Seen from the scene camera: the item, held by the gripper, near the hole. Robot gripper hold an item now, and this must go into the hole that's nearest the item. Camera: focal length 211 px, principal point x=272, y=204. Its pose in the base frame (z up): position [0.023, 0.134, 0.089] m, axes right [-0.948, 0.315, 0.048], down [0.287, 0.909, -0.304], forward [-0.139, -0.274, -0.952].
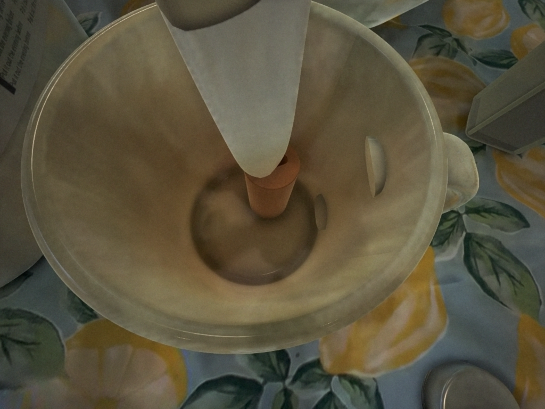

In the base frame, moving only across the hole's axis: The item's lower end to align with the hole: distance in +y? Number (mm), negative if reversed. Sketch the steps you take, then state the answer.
Move right ≈ 2.6 mm, along [-0.93, 0.36, 0.00]
Move away from the camera ≈ 9.6 mm, along [-0.36, -0.93, 0.00]
y: 2.6 × 0.36 + 9.6 × -0.93 = -8.0 mm
So: -8.0
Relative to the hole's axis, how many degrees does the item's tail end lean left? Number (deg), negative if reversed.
+1
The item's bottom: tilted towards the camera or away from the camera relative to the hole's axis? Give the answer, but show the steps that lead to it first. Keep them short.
Bottom at x=264, y=174
30 mm back along its center line: x=260, y=146
If it were straight, that would be at x=265, y=114
The difference has a component of 29.3 px towards the camera
At about 3.9 px/mm, that's 29.3 / 3.9 = 7.5 mm
Its tail end leans asin(7.5 / 30) = 14° that way, so its bottom points away from the camera
So: away
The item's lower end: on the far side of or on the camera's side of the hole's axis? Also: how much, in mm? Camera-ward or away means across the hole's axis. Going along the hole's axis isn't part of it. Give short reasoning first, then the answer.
Bottom at x=264, y=174, hole at x=271, y=162
Gap along the axis ≈ 8.7 mm
Pushed straight in, it lands at x=263, y=183
Its miss has a component of 21.8 px towards the camera
Scale that way ≈ 2.26 px/mm
Offset = 21.8 / 2.26 = 9.6 mm
So: camera's side, 9.6 mm
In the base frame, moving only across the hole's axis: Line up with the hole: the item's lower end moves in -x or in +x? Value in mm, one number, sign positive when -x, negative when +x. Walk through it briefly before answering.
Move right ≈ 2.6 mm, along [-0.93, 0.36, 0.00]
Move away from the camera ≈ 9.6 mm, along [-0.36, -0.93, 0.00]
x: 2.6 × -0.93 + 9.6 × -0.36 = -5.9 mm
So: +5.9
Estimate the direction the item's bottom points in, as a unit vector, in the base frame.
[-0.11, -0.23, -0.97]
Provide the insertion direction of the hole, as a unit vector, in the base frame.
[0.00, 0.00, -1.00]
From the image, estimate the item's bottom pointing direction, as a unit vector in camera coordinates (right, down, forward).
[-0.01, 0.06, 1.00]
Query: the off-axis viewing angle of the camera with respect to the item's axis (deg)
12°
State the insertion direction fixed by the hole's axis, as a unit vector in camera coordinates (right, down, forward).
[-0.05, 0.30, 0.95]
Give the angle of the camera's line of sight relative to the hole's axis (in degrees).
29°
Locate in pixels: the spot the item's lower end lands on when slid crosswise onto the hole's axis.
x=272, y=151
